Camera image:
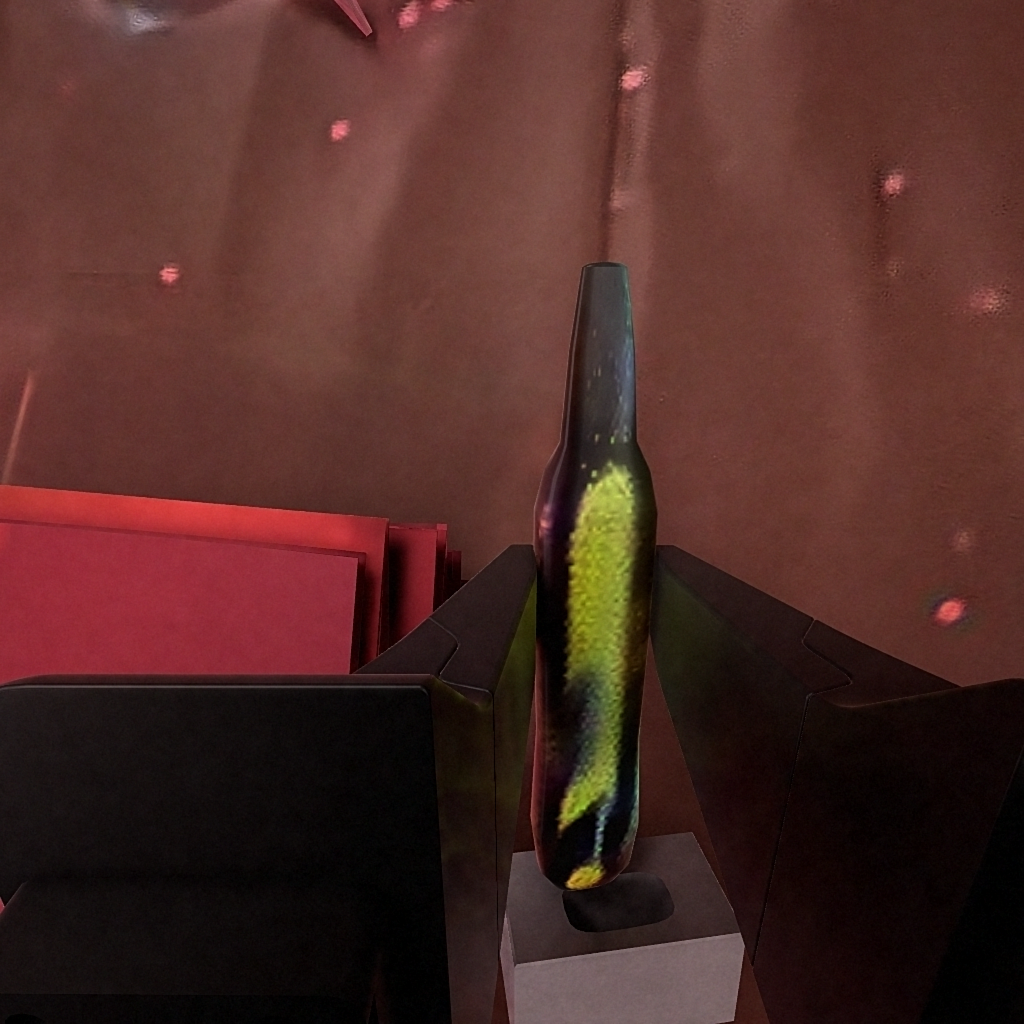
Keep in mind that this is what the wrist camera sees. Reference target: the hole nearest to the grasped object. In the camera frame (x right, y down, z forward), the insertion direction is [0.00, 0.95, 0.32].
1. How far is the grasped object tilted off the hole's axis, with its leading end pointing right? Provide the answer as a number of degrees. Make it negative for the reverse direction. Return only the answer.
0
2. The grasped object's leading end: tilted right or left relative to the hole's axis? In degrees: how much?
0°
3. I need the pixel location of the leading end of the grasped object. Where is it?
(581, 880)
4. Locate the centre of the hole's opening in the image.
(617, 900)
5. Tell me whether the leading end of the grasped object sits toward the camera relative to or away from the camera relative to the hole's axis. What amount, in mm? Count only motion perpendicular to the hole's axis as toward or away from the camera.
0 mm
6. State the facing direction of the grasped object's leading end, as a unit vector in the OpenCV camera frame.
[0.01, 0.93, 0.36]
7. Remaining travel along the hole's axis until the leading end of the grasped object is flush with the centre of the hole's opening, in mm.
4 mm
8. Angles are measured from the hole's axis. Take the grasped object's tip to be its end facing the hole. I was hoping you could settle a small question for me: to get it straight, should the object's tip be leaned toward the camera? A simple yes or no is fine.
Yes
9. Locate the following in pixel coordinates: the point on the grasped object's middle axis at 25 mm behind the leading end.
(586, 776)
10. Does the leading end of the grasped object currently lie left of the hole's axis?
Yes
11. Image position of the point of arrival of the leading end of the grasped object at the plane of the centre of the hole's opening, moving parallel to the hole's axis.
(580, 894)
